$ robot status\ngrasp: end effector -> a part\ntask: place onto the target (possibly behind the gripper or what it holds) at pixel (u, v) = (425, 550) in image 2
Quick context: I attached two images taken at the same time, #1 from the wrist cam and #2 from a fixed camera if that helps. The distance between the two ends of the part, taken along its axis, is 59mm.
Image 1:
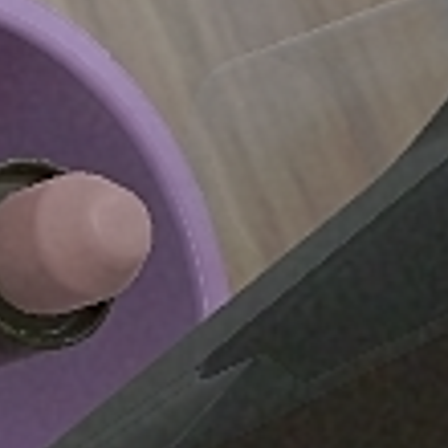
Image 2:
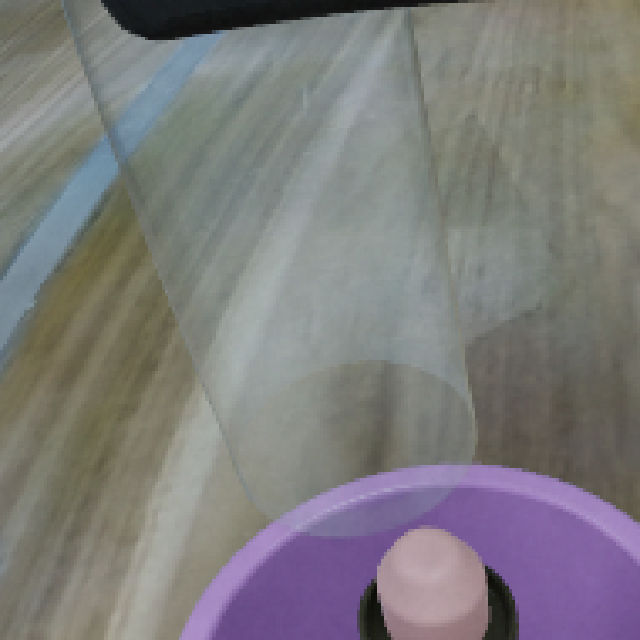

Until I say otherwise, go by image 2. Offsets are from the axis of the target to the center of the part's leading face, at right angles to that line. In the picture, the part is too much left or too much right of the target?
Too much left

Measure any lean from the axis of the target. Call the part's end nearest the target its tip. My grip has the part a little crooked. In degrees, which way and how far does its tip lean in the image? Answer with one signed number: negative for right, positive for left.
-2.4°

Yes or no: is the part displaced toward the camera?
No

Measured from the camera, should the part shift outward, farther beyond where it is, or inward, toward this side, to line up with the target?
Inward
